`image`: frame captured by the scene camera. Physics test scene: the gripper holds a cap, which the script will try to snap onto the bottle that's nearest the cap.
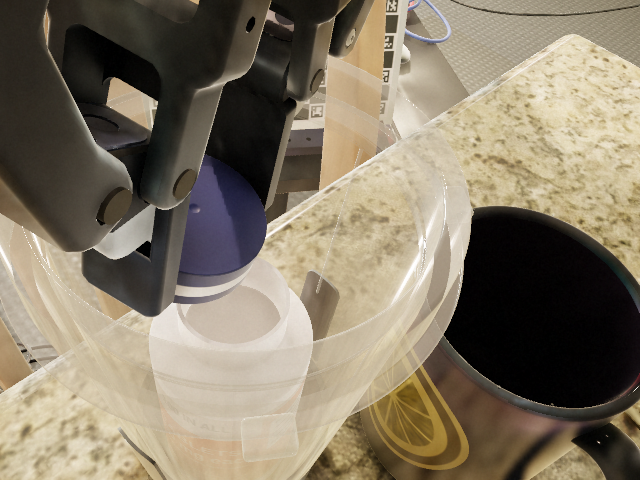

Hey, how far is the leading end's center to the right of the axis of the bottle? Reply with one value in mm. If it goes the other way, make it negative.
-13.8

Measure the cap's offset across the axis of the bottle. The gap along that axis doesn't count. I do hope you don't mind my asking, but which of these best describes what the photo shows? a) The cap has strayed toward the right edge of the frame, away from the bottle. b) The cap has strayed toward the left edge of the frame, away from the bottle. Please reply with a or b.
b

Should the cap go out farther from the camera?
No

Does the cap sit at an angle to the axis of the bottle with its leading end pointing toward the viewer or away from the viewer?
away
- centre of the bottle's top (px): [234, 297]
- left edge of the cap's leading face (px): [100, 226]
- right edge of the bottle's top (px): [290, 294]
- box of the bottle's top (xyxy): [175, 252, 290, 348]
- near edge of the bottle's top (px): [237, 348]
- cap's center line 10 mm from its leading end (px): [190, 216]
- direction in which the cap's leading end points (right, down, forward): [-0.44, 0.55, 0.72]
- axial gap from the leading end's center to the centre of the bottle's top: 14.9 mm
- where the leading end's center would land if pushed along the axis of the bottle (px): [183, 270]
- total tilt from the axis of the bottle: 18 degrees
